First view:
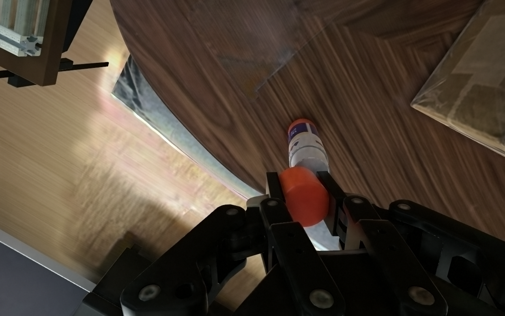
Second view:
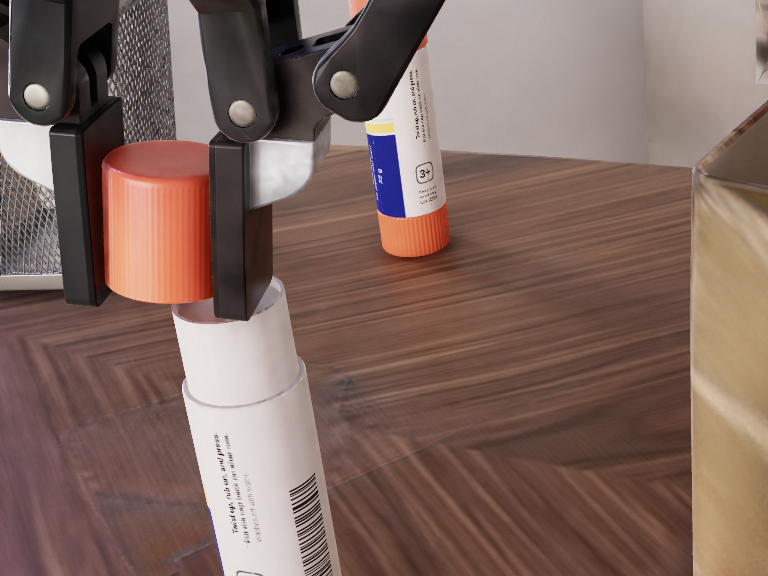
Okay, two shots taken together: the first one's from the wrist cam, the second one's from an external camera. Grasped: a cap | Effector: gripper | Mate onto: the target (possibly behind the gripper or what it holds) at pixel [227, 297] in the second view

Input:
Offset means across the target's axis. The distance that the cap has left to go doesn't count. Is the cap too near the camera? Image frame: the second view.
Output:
Yes
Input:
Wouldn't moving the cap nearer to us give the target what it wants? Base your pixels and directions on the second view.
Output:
No
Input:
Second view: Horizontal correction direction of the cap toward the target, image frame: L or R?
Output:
R
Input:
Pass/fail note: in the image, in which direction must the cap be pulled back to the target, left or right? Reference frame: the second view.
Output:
Right
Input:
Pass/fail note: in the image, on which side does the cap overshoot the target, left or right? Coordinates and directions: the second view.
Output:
Left
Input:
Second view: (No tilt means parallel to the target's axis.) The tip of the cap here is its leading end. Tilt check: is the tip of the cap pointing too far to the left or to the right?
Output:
left
